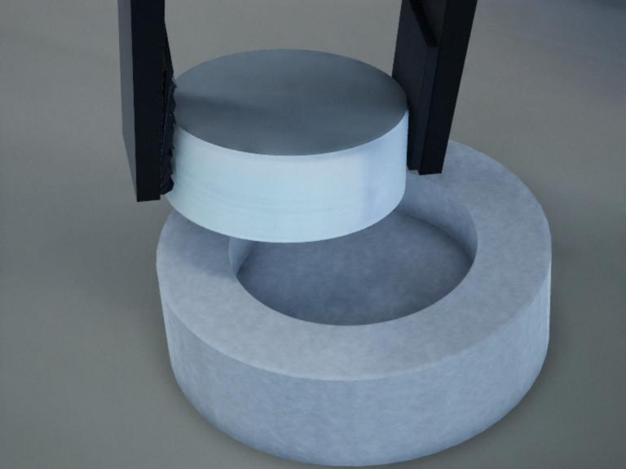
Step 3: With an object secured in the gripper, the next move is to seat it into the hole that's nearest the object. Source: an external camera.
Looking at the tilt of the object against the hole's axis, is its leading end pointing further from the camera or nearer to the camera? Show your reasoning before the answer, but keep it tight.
If it were straight, the object would be seen about 52° from end-on
It's seen about 61° from end-on
Its back end leans 61 - 52 = 9° further from the camera, so its leading end points nearer to the camera
Answer: nearer
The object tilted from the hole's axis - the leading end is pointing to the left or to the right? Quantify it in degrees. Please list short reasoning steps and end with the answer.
Leading end at (283, 182)
20 mm back along its center line: (284, 119)
If it were straight, that would be at (279, 125)
The difference has a component of 6.0 px to the right
At about 3.58 px/mm, that's 6.0 / 3.58 = 1.7 mm
Its back end leans asin(1.7 / 20) = 5° that way, so its leading end points to the left
Answer: 5° left
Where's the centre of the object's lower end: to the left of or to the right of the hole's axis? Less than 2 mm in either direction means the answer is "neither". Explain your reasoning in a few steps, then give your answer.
Leading end at (283, 182), hole at (352, 241)
Gap along the axis ≈ 13.5 mm
Pushed straight in, it lands at (287, 218)
Its miss has a component of 63.7 px to the left
Scale that way ≈ 3.48 px/mm
Offset = 63.7 / 3.48 = 18.3 mm
Answer: left
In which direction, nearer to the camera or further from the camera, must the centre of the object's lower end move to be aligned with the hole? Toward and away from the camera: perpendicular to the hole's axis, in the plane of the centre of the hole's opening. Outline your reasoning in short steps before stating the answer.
Leading end at (283, 182), hole at (352, 241)
Gap along the axis ≈ 13.5 mm
Pushed straight in, it lands at (287, 218)
Its miss has a component of 27.8 px further from the camera
Scale that way ≈ 2.2 px/mm
Offset = 27.8 / 2.2 = 12.6 mm
Answer: nearer
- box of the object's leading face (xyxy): [162, 127, 404, 243]
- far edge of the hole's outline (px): (345, 166)
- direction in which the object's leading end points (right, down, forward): [-0.02, 0.86, 0.50]
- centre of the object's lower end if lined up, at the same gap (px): (350, 204)
